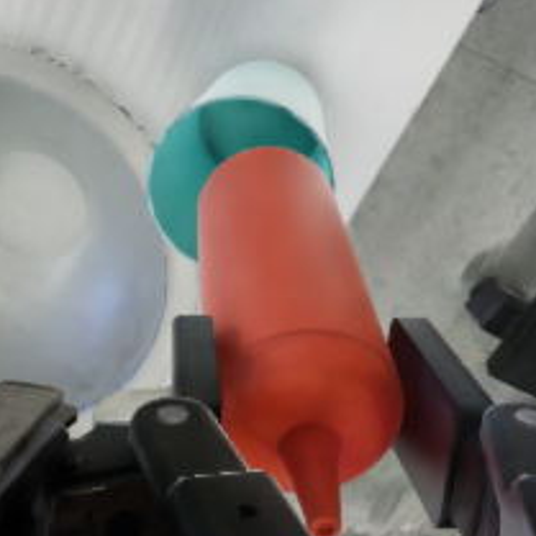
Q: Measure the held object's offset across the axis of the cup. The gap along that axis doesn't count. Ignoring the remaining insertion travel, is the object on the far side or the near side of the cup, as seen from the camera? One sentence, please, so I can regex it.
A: It is on the far side.

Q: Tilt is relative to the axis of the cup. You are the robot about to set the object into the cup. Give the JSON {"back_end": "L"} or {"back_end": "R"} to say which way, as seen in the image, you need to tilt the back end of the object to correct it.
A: {"back_end": "L"}

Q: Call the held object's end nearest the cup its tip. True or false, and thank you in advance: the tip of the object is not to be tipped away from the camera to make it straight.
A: False

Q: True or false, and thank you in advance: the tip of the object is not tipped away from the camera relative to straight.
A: True

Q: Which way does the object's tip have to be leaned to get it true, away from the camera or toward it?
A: Away

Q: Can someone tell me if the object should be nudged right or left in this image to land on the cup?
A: It should be nudged left.
